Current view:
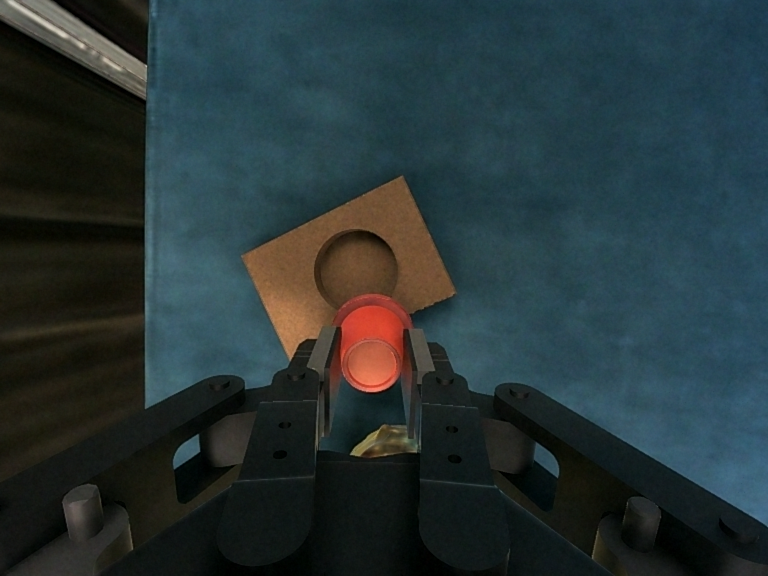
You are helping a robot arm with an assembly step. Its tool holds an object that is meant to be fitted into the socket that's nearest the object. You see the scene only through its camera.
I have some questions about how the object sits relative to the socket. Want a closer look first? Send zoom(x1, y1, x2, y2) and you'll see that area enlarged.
zoom(170, 190, 550, 570)
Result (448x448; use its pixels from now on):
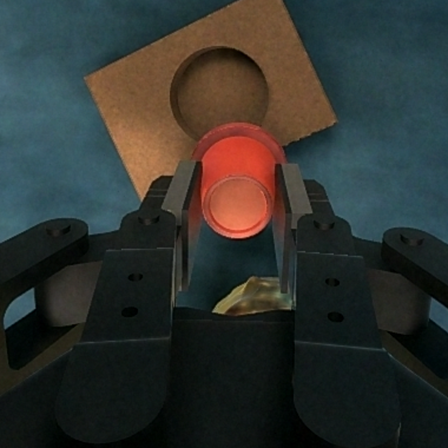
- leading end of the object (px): [238, 168]
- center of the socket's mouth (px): [218, 96]
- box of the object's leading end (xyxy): [190, 122, 286, 213]
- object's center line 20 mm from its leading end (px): [238, 191]
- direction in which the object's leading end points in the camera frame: [-0.02, -0.25, 0.97]
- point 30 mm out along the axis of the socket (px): [199, 100]
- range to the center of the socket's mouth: 18.1 cm
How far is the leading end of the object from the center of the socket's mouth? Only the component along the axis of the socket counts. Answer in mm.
Unclear from nearly end-on: probably 0 to 17 mm. A look from the side would settle it.
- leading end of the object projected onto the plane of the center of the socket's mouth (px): [241, 165]
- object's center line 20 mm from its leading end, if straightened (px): [228, 179]
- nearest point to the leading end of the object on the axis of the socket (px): [215, 97]
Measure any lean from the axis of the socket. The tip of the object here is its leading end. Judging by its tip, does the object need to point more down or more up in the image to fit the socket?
down
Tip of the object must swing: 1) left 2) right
2
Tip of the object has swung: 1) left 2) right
1
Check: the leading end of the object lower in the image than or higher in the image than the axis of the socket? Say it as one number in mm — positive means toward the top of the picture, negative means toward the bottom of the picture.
-24
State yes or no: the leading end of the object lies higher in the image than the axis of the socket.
no
